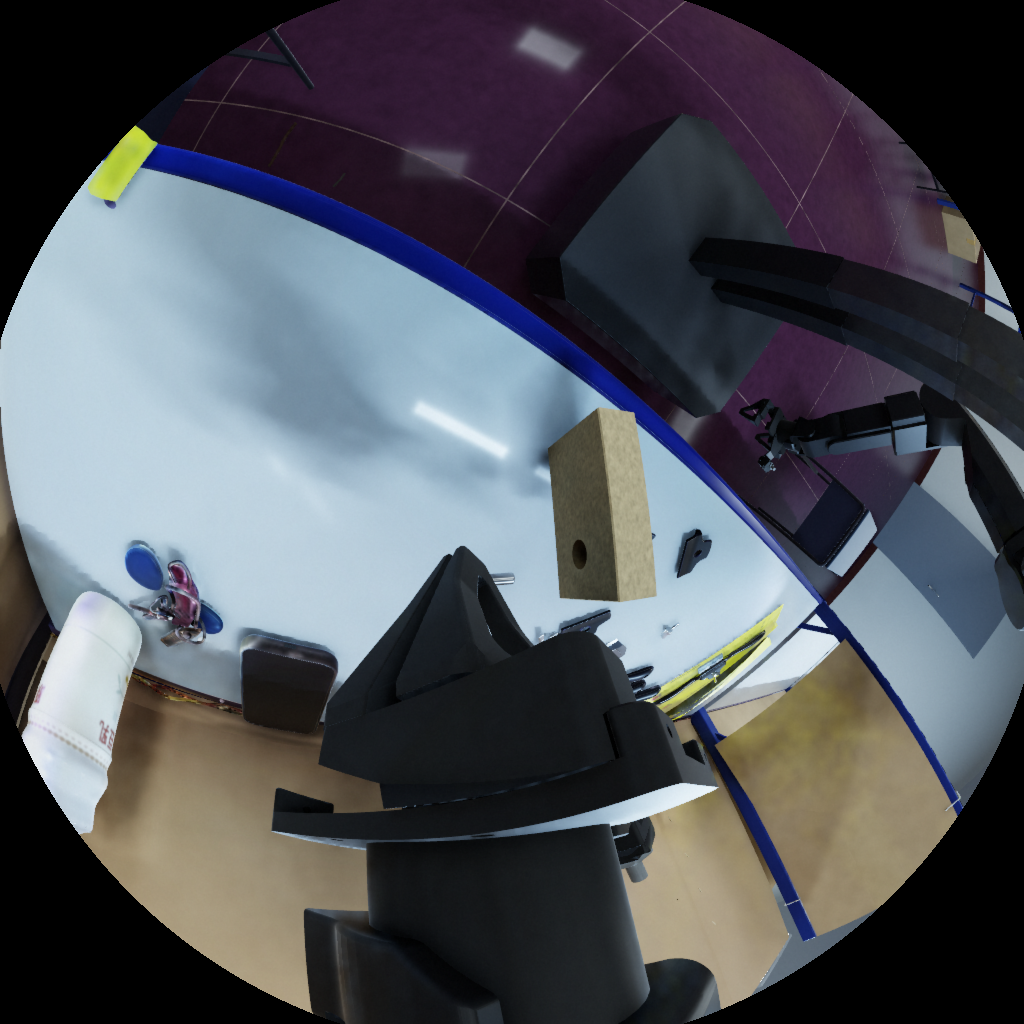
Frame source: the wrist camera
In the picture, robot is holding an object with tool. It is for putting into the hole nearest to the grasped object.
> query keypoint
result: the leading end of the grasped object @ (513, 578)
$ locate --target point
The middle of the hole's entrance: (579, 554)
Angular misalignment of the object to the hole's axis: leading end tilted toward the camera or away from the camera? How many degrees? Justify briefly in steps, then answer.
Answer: Leading end at (513, 578)
10 mm back along its center line: (489, 579)
If it were straight, that would be at (490, 579)
The difference has a component of 0.3 px away from the camera
At about 0.65 px/mm, that's 0.3 / 0.65 = 0.5 mm
Its back end leans asin(0.5 / 10) = 3° that way, so its leading end points toward the camera
Answer: 3° toward
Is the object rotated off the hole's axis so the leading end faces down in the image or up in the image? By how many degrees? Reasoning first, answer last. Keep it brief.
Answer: Leading end at (513, 578)
10 mm back along its center line: (489, 579)
If it were straight, that would be at (490, 579)
The difference has a component of 0.2 px down in the image
At about 2.47 px/mm, that's 0.2 / 2.47 = 0.1 mm
Its back end leans asin(0.1 / 10) = 1° that way, so its leading end points up in the image
Answer: 1° up
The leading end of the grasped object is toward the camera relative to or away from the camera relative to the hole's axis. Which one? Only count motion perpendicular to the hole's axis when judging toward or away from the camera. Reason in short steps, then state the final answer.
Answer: Leading end at (513, 578), hole at (579, 554)
Gap along the axis ≈ 28.2 mm
Pushed straight in, it lands at (574, 573)
Its miss has a component of 6.0 px away from the camera
Scale that way ≈ 1.1 px/mm
Offset = 6.0 / 1.1 = 5.5 mm
Answer: Away
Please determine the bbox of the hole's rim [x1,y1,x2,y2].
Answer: [572, 539, 586, 569]
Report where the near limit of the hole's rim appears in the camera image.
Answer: (586, 553)
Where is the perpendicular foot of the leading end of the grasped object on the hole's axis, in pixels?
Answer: (517, 557)
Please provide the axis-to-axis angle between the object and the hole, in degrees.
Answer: 3
